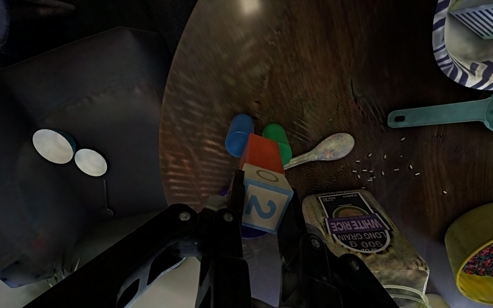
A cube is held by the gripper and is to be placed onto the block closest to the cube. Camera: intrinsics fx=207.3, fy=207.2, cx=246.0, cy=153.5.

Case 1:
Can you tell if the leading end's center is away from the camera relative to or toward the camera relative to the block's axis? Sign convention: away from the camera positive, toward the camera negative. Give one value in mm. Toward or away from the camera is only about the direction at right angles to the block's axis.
-0.8
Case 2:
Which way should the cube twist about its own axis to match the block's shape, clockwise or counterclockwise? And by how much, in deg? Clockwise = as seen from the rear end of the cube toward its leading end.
1.4 degrees clockwise
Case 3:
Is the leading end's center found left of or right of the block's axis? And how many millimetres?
1.6 mm left
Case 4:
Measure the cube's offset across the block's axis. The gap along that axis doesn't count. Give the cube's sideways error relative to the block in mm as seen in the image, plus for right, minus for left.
-1.6 mm
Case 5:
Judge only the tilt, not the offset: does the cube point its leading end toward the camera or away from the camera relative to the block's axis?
away
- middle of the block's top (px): x=259, y=184
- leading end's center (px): x=257, y=186
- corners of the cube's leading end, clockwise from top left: x=244, y=162, x=284, y=174, x=270, y=210, x=231, y=199
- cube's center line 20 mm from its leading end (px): x=260, y=199
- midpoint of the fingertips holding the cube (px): x=261, y=189
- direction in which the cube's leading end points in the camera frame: [-0.03, -0.26, 0.97]
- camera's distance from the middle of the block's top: 15.9 cm
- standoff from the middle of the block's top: 4.8 mm
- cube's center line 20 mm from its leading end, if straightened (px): x=258, y=205
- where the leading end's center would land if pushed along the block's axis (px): x=257, y=183
